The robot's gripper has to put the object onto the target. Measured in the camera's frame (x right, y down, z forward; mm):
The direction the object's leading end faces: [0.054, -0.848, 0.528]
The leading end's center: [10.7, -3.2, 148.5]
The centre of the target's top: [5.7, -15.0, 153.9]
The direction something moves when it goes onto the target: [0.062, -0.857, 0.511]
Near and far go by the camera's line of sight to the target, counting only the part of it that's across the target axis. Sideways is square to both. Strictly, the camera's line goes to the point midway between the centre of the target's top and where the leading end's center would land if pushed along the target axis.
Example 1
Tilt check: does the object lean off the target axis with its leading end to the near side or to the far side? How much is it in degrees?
1° to the far side
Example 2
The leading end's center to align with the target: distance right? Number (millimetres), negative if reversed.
-5.7
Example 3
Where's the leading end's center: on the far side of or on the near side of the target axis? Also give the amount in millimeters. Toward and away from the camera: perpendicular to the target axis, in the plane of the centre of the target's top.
1.6 mm to the far side
